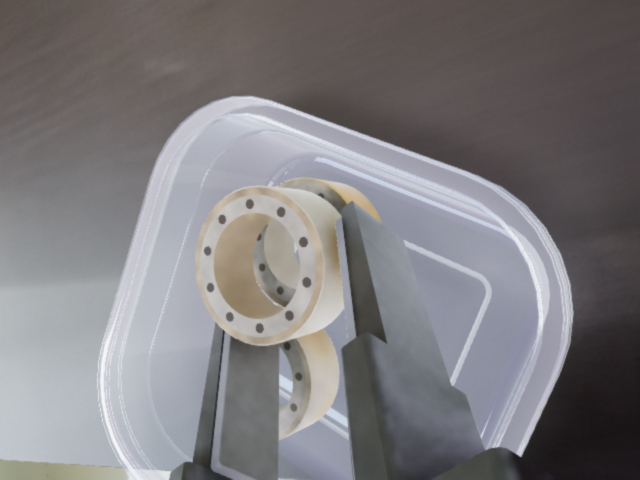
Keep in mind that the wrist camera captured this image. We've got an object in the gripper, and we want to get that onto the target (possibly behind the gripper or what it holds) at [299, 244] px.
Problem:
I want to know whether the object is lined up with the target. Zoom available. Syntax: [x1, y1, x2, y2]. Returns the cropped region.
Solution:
[140, 140, 480, 480]
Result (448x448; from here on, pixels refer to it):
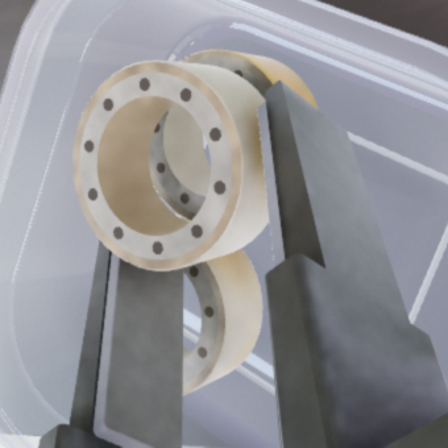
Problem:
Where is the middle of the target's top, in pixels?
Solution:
[210, 138]
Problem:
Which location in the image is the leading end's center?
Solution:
[200, 160]
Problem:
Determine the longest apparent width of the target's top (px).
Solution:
178 px
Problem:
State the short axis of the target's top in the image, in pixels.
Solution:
148 px
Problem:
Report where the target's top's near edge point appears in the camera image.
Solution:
[290, 134]
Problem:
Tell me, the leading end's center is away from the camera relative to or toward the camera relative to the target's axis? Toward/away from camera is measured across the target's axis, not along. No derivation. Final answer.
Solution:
toward
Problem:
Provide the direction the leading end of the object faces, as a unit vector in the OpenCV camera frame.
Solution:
[0.50, -0.02, 0.87]
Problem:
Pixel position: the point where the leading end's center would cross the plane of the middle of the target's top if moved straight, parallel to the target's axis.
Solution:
[231, 159]
